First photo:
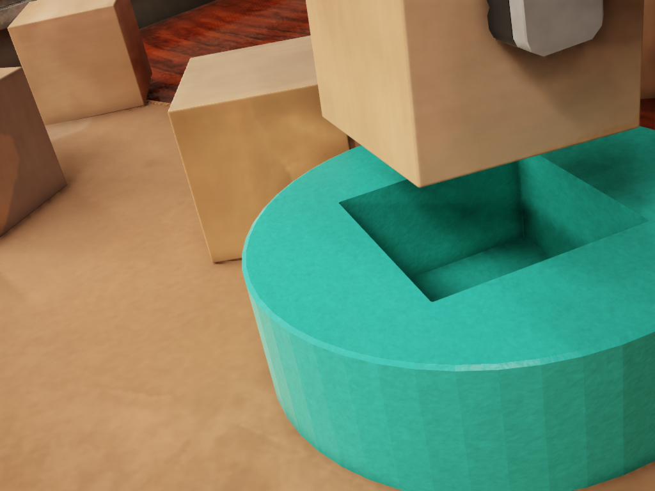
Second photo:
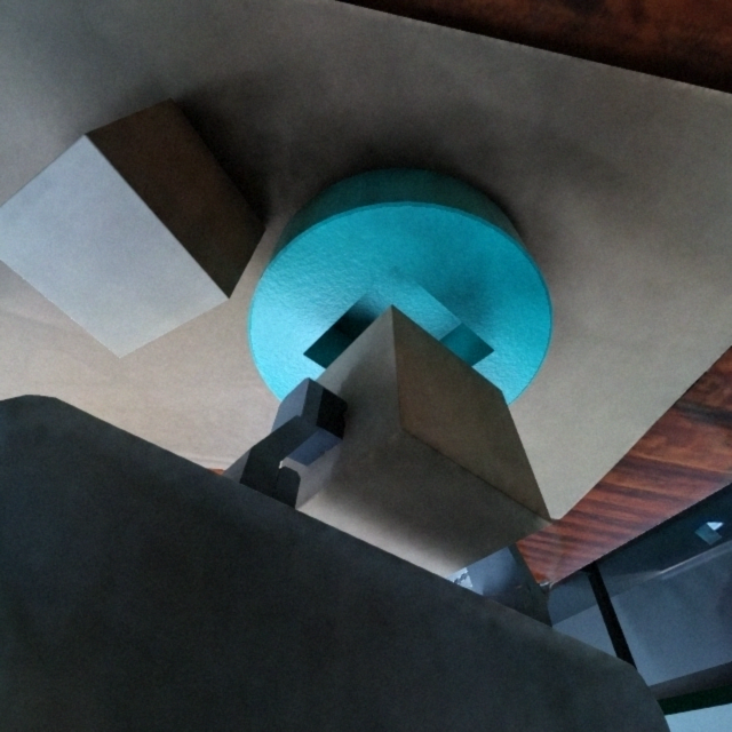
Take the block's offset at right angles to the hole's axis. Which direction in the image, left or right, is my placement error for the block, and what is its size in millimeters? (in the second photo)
Left, 0.8 mm

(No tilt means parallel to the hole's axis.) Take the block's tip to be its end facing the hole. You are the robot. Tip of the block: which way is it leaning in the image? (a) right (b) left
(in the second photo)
b

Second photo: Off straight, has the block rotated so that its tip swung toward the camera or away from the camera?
Away from the camera

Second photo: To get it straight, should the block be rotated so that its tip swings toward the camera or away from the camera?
Toward the camera

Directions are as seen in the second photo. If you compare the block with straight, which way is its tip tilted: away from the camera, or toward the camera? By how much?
Away from the camera, 4 degrees
